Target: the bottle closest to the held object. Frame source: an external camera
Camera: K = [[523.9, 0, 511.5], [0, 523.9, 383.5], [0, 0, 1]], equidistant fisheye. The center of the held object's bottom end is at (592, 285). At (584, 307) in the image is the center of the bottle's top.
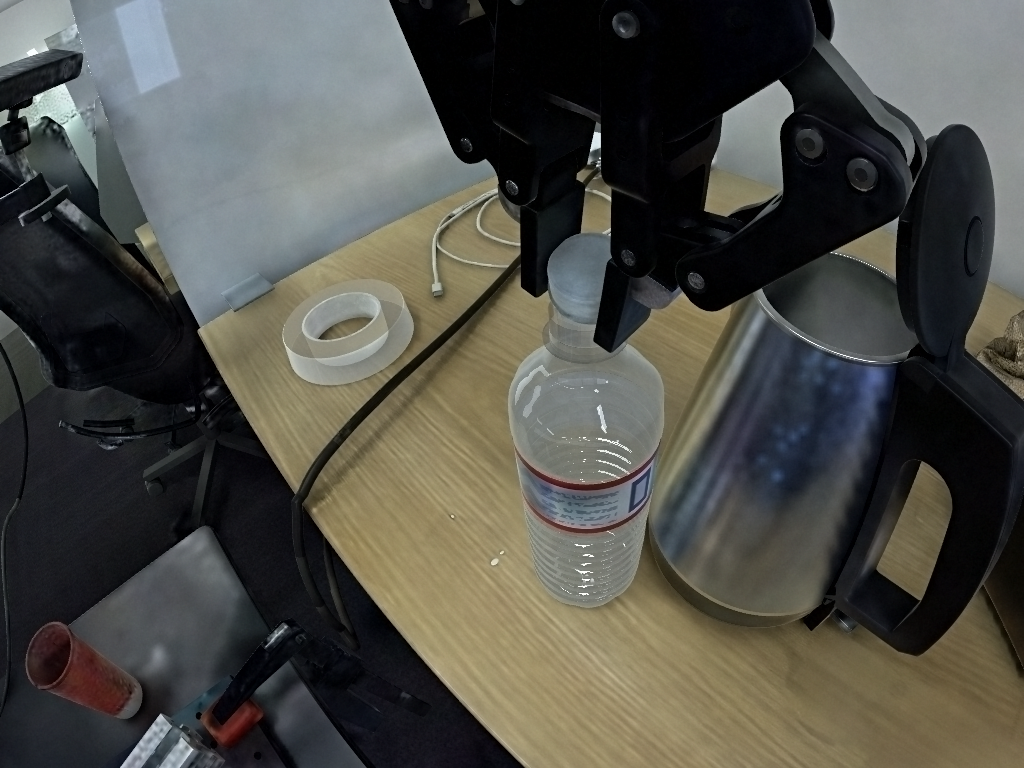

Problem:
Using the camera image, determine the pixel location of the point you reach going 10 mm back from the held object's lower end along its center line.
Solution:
(590, 268)

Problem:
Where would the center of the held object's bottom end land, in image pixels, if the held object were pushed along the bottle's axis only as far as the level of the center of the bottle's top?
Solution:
(592, 311)

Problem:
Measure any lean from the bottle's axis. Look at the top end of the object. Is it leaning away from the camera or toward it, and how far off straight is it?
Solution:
Toward the camera, 24 degrees

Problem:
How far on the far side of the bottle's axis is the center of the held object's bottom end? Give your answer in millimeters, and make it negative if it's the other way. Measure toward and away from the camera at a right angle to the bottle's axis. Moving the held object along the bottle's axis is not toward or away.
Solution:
-2.4

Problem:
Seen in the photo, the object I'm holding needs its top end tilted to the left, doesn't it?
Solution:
No

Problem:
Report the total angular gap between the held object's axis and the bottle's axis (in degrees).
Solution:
25
